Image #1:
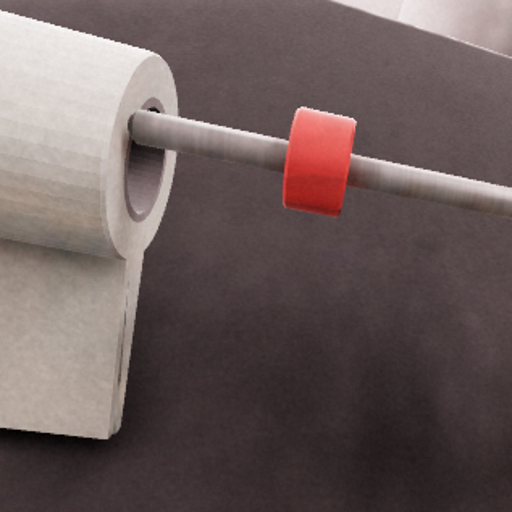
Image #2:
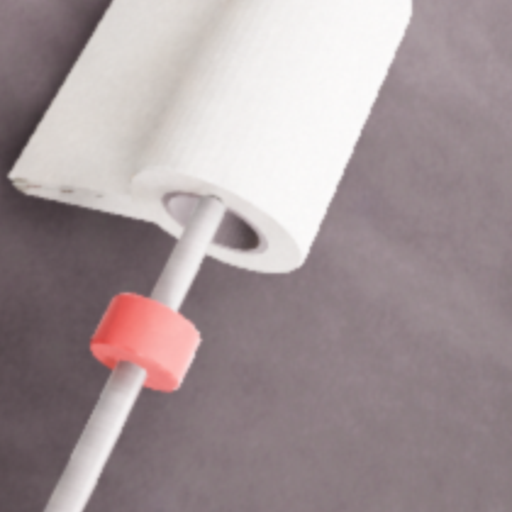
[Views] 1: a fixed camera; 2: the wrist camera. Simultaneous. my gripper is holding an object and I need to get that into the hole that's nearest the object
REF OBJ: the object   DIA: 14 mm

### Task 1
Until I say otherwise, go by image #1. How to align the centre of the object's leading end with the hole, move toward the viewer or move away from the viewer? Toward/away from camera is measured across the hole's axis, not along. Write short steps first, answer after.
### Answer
Image #1: leading end at [131, 125], hole at [147, 161]
Image #2: leading end at [214, 199], hole at [214, 223]
Let g be the gap along the axis, d the offset away from image #1's camera, and s the offset downward in image #1
s ≈ -4.5 mm
In image #1 it looks -2.5 mm out along the axis: 0.96 g + 0.29 d + 0.01 s = -2.5
In image #2 it looks -1.6 mm across the axis (right is positive): 0.55 d - 0.83 s = -1.6
Solving: g = 0.4 mm, d = -9.7 mm
Answer: away
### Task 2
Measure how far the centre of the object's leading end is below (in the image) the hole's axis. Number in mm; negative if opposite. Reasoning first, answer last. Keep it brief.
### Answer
Leading end at [131, 125], hole at [147, 161]
Gap along the axis ≈ 0.3 mm
Pushed straight in, it lands at [129, 124]
Its miss has a component of 31.7 px toward the top of the picture
Scale that way ≈ 7.11 px/mm
Offset = 31.7 / 7.11 = 4.5 mm
Answer: -4.5
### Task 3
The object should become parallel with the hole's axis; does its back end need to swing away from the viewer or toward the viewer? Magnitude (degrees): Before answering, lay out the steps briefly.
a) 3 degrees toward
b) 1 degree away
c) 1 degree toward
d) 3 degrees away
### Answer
If it were straight, the object would be seen about 72° from end-on
It's seen about 69° from end-on
Its back end leans 72 - 69 = 3° toward the viewer, so its leading end points away from the viewer
Answer: d
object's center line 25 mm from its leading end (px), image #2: [145, 342]
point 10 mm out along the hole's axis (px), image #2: [188, 276]
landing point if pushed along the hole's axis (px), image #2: [215, 197]
